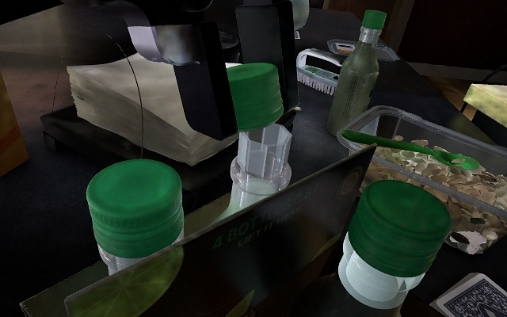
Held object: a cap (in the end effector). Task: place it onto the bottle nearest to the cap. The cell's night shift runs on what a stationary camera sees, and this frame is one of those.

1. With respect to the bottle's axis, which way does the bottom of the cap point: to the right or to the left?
Right

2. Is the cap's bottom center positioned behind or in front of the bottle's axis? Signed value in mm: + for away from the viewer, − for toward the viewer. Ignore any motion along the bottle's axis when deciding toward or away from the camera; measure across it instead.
-1.8

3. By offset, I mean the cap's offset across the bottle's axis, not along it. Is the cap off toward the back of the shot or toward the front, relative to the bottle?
Toward the front

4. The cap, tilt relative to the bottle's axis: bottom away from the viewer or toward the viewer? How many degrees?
Toward, 6°

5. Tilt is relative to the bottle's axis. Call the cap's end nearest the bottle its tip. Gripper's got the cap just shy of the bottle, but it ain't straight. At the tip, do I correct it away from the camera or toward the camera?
Away

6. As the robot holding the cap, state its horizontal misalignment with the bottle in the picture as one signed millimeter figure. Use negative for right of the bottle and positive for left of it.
+6.5 mm

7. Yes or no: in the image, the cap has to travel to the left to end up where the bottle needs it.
No
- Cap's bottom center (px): (250, 119)
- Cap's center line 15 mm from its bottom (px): (242, 79)
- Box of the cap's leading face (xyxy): [216, 107, 283, 133]
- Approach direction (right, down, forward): [-0.10, 0.82, 0.56]
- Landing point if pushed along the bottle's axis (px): (248, 133)
